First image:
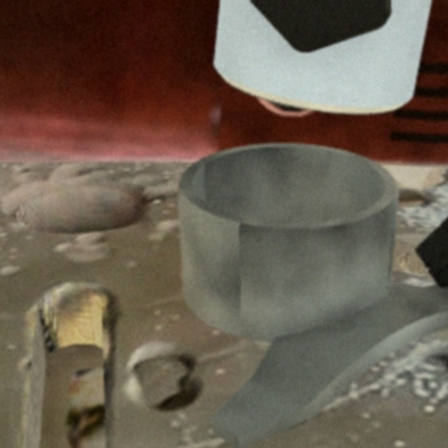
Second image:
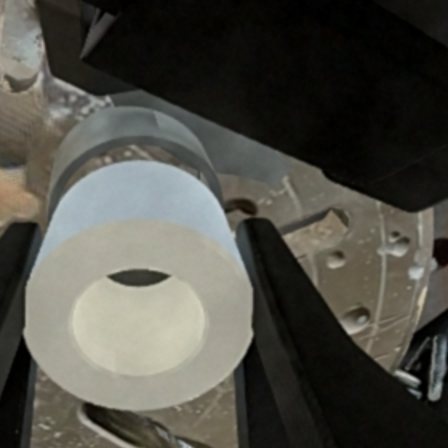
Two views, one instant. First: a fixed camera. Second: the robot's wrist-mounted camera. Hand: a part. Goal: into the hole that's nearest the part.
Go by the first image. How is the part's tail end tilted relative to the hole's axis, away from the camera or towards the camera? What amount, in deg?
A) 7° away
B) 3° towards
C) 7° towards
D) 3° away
D
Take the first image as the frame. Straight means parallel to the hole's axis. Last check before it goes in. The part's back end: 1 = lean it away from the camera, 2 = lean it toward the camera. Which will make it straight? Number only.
2
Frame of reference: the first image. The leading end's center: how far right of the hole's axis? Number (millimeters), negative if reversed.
3.8
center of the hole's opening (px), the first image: x=289, y=181
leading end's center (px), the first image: x=313, y=86
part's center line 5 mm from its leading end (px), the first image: x=317, y=57
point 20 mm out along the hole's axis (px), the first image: x=291, y=73
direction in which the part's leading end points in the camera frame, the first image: [-0.17, 0.90, 0.41]
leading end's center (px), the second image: x=138, y=241
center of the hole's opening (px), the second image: x=136, y=216
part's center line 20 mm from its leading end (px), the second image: x=138, y=289
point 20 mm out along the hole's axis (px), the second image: x=143, y=263
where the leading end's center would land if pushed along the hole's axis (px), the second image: x=132, y=202
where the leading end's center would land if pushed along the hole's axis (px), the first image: x=310, y=181
